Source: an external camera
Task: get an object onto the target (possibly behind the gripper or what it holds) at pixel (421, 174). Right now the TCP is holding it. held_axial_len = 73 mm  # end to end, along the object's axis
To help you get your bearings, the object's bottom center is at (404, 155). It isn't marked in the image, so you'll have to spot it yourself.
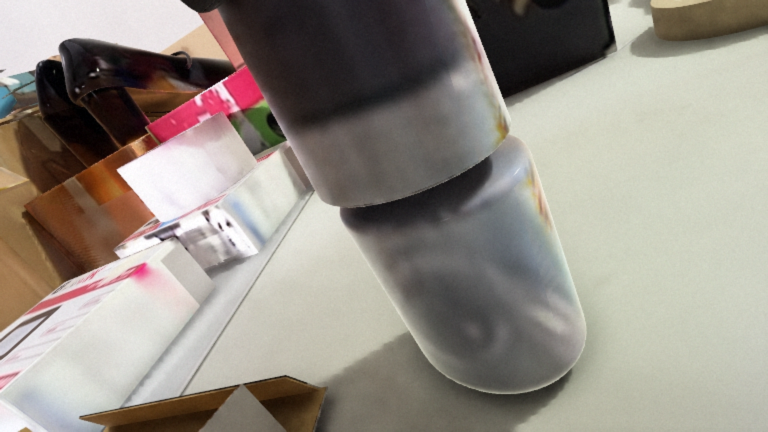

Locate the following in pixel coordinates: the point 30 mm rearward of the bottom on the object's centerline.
(338, 18)

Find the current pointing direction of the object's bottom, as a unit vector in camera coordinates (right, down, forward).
[0.43, 0.80, 0.41]

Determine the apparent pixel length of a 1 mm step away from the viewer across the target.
1.6

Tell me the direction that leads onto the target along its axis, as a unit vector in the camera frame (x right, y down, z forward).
[0.45, 0.80, 0.40]

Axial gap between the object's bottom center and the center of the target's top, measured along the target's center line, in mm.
5.4 mm

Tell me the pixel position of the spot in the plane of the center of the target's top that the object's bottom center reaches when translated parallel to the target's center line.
(414, 176)

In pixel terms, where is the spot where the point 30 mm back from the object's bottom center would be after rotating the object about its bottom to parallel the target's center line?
(337, 19)

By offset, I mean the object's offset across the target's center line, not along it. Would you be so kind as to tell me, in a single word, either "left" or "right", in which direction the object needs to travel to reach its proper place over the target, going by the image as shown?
right

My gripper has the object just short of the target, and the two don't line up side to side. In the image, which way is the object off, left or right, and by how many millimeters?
Left, 1.5 mm

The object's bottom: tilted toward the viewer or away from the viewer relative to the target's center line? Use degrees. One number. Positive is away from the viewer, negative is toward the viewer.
0

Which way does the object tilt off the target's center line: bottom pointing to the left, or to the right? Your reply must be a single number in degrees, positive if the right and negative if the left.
-1

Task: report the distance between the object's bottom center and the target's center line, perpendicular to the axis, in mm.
1.8 mm
